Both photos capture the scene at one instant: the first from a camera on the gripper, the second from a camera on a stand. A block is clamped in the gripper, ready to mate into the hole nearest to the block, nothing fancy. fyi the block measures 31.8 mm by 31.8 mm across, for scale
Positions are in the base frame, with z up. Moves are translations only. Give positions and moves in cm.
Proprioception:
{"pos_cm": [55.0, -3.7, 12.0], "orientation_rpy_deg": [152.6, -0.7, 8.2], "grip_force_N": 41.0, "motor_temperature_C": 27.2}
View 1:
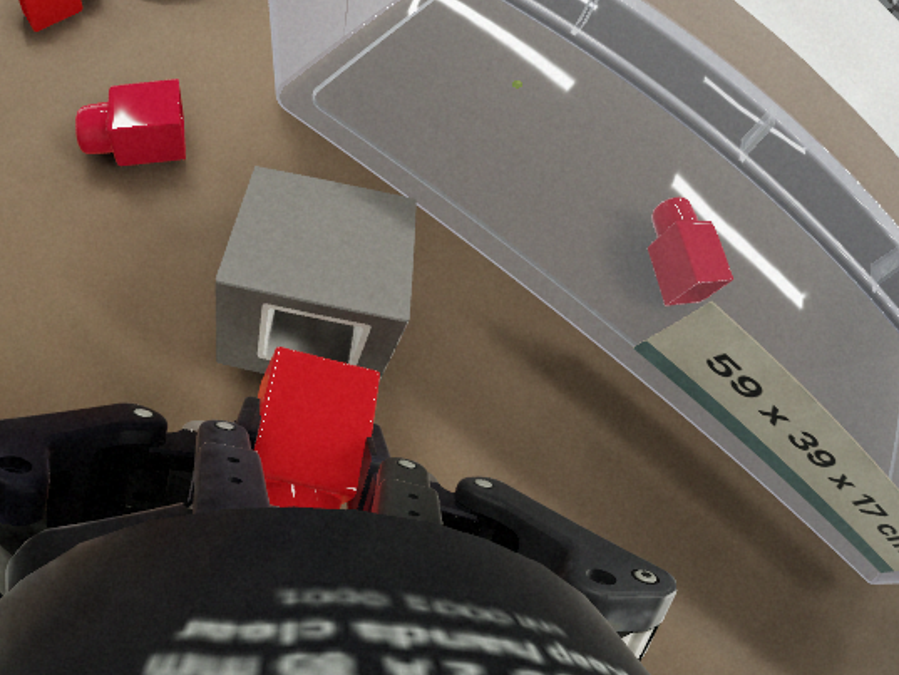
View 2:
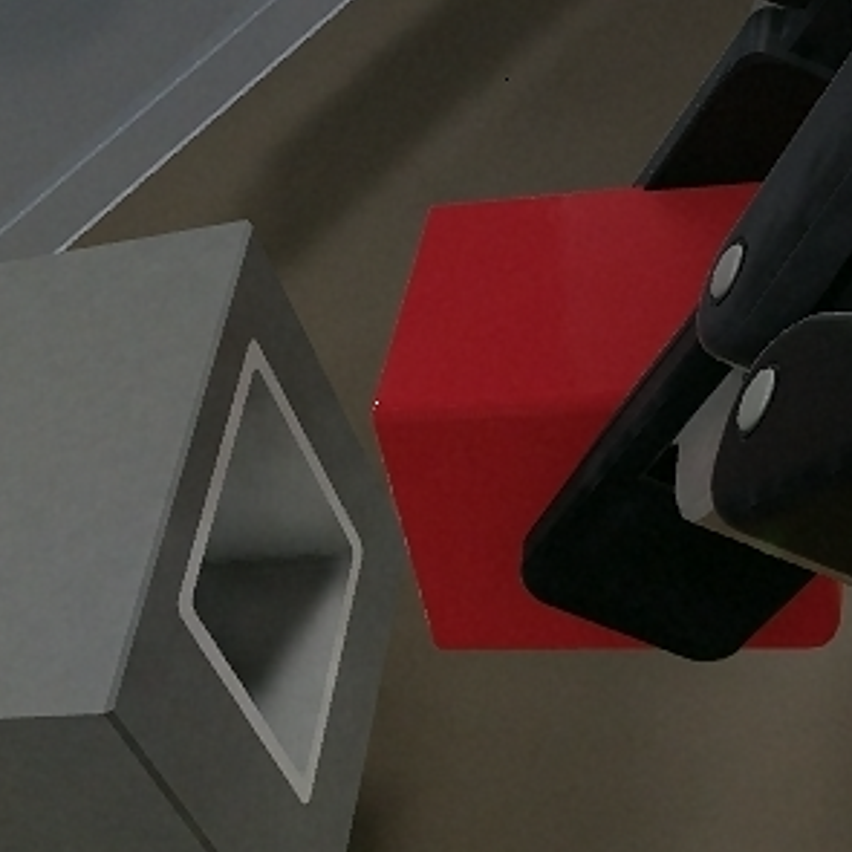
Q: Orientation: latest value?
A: [152.6, -0.7, 8.2]
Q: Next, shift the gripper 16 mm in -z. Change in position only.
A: [0.0, 0.0, -1.6]
